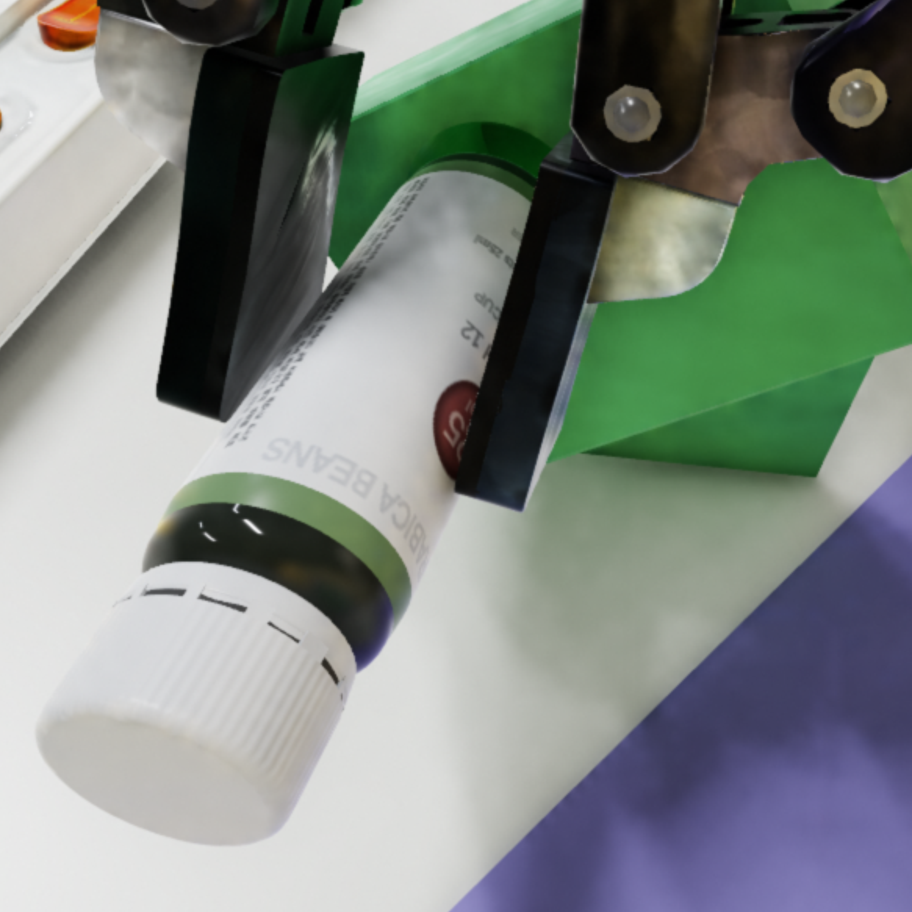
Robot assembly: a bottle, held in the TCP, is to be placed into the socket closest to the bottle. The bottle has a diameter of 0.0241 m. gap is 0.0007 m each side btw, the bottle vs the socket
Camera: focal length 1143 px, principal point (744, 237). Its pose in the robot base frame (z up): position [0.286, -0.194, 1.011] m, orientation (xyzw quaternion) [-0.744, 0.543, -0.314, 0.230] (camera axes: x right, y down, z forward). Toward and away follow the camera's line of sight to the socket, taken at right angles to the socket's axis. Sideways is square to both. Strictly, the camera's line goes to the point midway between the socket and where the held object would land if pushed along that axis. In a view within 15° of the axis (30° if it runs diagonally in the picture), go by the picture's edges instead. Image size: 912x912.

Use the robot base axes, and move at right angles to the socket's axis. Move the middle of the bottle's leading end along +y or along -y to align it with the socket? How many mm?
0.0 mm
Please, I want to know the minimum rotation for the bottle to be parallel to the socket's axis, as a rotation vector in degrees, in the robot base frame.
[0, 9, -1]
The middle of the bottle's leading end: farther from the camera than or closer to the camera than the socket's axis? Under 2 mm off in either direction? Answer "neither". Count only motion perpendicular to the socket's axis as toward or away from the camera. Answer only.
neither
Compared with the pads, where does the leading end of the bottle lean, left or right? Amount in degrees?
right, 0.1 deg
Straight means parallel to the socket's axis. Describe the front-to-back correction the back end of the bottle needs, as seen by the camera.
Leaning toward the camera
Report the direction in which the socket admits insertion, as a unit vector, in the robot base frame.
[0.96, 0.00, -0.28]
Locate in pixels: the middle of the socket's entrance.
(496, 209)
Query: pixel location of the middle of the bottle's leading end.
(491, 218)
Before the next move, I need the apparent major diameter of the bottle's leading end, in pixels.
172 px
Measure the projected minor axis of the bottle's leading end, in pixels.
127 px
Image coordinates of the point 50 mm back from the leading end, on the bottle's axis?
(322, 504)
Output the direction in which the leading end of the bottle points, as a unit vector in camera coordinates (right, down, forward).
[0.16, -0.58, 0.80]
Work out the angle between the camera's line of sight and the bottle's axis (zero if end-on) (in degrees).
41.3 deg
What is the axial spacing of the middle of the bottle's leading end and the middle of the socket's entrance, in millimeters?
1.6 mm
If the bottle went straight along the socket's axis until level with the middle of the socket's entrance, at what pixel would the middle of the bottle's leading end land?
(495, 213)
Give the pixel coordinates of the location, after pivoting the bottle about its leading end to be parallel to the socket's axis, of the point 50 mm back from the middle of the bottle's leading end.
(315, 444)
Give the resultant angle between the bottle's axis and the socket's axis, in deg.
9.3 deg
